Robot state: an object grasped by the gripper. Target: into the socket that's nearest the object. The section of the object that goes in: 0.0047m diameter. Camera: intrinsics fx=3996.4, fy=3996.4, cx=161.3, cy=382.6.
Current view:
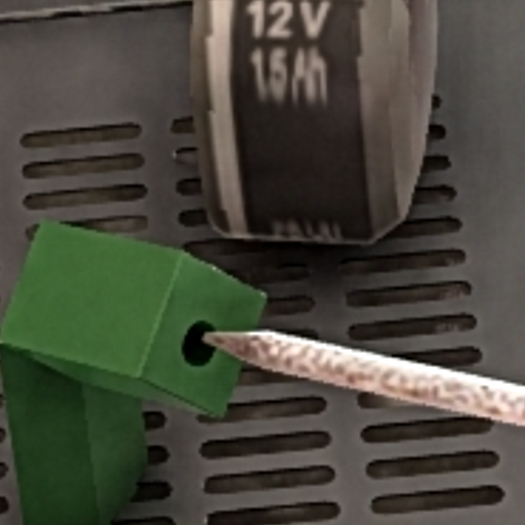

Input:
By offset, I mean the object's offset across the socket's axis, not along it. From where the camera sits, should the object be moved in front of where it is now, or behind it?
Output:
behind

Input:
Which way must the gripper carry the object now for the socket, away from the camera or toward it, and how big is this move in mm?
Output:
Away from the camera, 1 mm.

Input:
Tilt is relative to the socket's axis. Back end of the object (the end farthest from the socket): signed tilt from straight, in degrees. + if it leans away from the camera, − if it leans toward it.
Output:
19°

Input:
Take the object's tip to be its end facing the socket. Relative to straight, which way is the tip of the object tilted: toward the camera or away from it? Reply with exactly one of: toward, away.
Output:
toward

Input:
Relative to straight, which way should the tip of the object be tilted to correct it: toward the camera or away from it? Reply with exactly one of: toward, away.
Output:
away

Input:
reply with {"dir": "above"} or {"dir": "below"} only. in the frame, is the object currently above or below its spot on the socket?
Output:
{"dir": "above"}
